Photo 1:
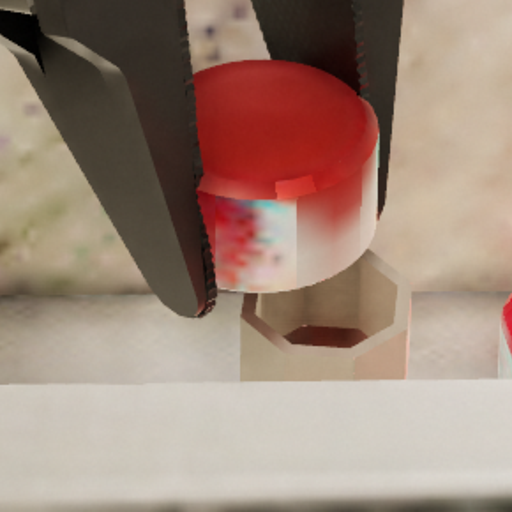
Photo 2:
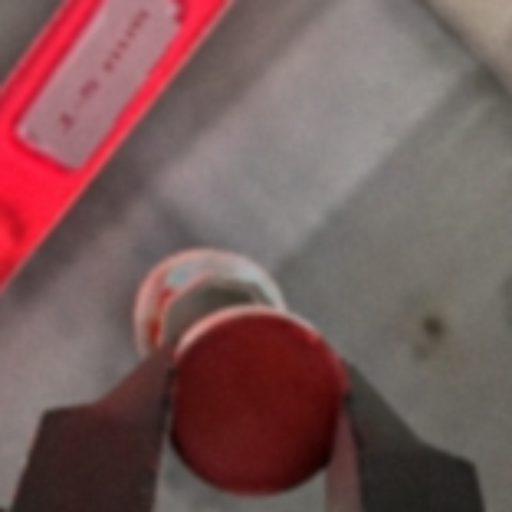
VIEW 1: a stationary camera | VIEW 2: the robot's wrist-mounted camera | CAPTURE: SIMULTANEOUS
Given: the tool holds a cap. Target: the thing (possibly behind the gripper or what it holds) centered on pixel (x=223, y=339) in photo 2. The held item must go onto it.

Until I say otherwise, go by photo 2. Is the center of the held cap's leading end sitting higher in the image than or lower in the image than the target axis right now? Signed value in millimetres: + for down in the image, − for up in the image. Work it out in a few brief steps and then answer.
Leading end at [251, 391], target at [223, 339]
Gap along the axis ≈ 8.4 mm
Pushed straight on, it lands at [245, 383]
Its miss has a component of 43.8 px down in the image
Scale that way ≈ 7.21 px/mm
Offset = 43.8 / 7.21 = 6.1 mm
Final answer: 6.1
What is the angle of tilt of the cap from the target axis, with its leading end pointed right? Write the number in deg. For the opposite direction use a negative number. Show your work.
Leading end at [251, 391]
10 mm back along its center line: [256, 405]
If it were straight, that would be at [259, 401]
The difference has a component of 2.6 px left
At about 8.19 px/mm, that's 2.6 / 8.19 = 0.3 mm
Its rear end leans asin(0.3 / 10) = 2° that way, so its leading end points right
Final answer: 2
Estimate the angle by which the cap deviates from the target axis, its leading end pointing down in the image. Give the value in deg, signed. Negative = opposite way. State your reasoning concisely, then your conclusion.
Leading end at [251, 391]
10 mm back along its center line: [256, 405]
If it were straight, that would be at [259, 401]
The difference has a component of 3.9 px down in the image
At about 8.0 px/mm, that's 3.9 / 8.0 = 0.5 mm
Its rear end leans asin(0.5 / 10) = 3° that way, so its leading end points up in the image
Final answer: -3
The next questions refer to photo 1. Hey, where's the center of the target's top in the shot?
[326, 299]
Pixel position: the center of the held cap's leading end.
[260, 224]
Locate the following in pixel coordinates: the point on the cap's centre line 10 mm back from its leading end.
[259, 143]
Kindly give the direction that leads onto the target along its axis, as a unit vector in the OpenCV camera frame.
[-0.05, 0.78, 0.62]
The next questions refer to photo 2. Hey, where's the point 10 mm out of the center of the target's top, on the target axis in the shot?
[228, 346]
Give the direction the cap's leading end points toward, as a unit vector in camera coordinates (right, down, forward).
[-0.01, 0.15, 0.99]
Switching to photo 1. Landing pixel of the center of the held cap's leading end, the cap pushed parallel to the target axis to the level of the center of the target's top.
[260, 288]
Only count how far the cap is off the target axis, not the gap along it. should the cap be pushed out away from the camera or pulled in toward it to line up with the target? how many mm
pulled in toward the camera, 1.6 mm
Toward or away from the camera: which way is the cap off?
Away from the camera
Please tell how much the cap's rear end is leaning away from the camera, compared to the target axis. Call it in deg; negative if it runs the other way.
3
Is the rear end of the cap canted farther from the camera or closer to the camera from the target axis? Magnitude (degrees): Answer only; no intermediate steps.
farther, 3°
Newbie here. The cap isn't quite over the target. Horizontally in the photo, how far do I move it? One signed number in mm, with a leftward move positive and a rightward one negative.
-6.6 mm
